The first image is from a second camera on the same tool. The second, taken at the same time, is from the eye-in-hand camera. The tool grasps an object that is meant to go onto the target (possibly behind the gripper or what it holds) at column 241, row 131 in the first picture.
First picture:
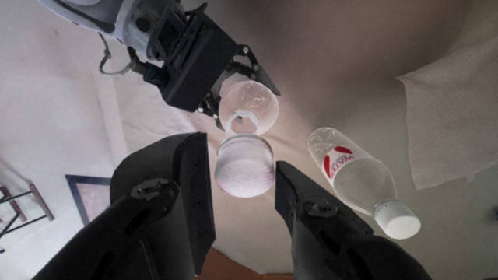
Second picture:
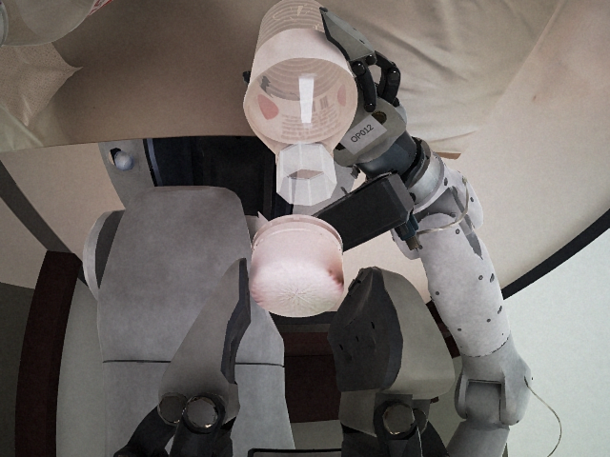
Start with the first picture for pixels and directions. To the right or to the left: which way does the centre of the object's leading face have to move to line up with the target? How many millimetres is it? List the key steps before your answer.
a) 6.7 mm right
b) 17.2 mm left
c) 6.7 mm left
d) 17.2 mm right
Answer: Leading end at [245, 155], target at [241, 131]
Gap along the axis ≈ 33.9 mm
Pushed straight on, it lands at [249, 136]
Its miss has a component of 8.5 px to the right
Scale that way ≈ 1.27 px/mm
Offset = 8.5 / 1.27 = 6.7 mm
=> c
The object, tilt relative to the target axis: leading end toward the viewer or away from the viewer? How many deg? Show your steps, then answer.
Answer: Leading end at [245, 155]
10 mm back along its center line: [244, 167]
If it were straight, that would be at [243, 163]
The difference has a component of 3.8 px away from the viewer
At about 1.57 px/mm, that's 3.8 / 1.57 = 2.4 mm
Its rear end leans asin(2.4 / 10) = 14° that way, so its leading end points toward the viewer
=> toward, 14 degrees
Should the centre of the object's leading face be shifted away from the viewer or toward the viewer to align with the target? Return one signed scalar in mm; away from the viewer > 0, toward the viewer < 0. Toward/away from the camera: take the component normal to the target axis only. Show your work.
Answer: The first picture: leading end at [245, 155], target at [241, 131]
The second picture: leading end at [297, 250], target at [306, 187]
Let g be the gap along the axis, d the offset away from the first picture's camera, and s the offset to the right in the first picture
s ≈ 6.7 mm
In the first picture it looks 13.3 mm out along the axis: 0.34 g + 0.94 d - 0.07 s = 13.3
In the second picture it looks 22.6 mm out along the axis: 0.76 g - 0.59 d - 0.27 s = 22.6
Solving: g = 34.0 mm, d = 2.4 mm
=> -2.4
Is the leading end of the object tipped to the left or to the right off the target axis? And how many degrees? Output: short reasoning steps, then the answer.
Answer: Leading end at [245, 155]
10 mm back along its center line: [244, 167]
If it were straight, that would be at [243, 163]
The difference has a component of 2.7 px to the right
At about 1.8 px/mm, that's 2.7 / 1.8 = 1.5 mm
Its rear end leans asin(1.5 / 10) = 9° that way, so its leading end points to the left
=> left, 9 degrees
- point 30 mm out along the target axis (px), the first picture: [236, 146]
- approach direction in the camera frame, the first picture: [0.08, -0.37, 0.93]
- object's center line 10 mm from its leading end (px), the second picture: [297, 270]
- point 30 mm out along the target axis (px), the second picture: [310, 246]
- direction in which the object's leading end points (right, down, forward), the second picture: [0.00, -0.66, 0.76]
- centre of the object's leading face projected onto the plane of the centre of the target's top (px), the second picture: [294, 181]
